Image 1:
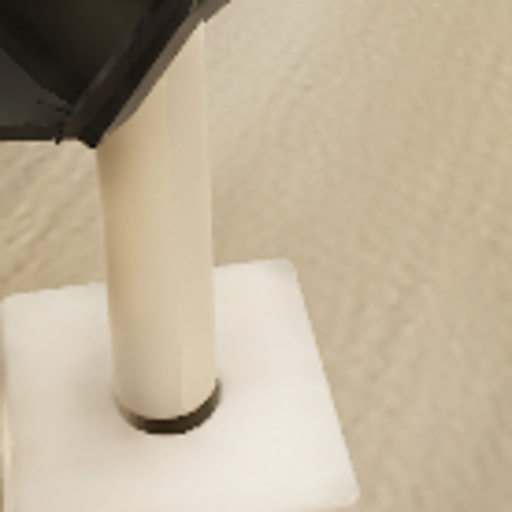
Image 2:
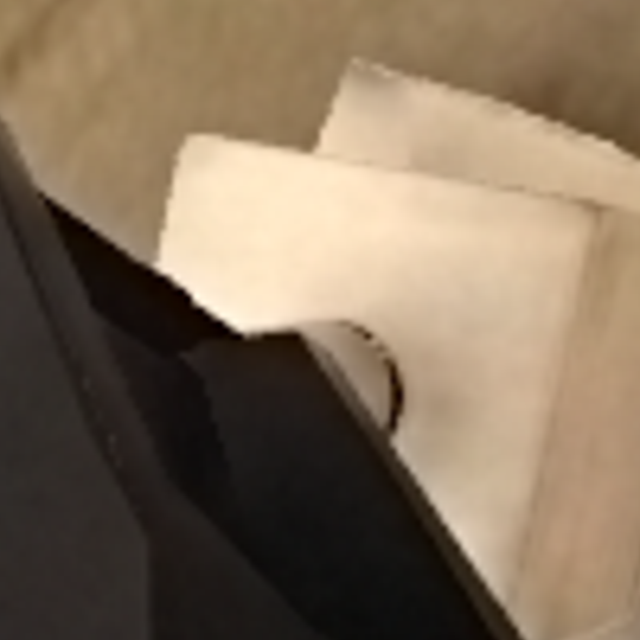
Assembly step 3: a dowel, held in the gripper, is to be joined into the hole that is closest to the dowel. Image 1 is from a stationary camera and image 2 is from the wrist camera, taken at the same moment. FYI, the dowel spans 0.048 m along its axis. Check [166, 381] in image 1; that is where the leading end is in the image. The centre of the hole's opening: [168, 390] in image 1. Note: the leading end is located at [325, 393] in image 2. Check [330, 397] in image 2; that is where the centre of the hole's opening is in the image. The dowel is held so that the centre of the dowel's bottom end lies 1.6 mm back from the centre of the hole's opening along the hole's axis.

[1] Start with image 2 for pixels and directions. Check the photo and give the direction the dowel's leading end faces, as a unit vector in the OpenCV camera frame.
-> [0.45, -0.08, 0.89]
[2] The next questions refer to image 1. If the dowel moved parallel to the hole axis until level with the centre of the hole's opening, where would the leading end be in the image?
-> [165, 393]
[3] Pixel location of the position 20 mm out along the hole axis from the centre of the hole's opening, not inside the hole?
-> [177, 224]
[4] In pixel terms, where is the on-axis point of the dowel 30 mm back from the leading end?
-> [149, 113]
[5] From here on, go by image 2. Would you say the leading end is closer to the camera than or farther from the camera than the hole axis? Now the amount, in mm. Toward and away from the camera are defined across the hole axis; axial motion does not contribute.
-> Closer, 0.4 mm
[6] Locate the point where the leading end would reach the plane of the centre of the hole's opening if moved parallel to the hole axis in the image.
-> [336, 393]
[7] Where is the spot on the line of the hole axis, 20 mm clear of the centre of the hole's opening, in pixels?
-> [175, 405]
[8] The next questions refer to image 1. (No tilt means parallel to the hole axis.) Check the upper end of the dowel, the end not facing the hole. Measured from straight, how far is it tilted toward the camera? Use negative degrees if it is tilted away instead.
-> -2°
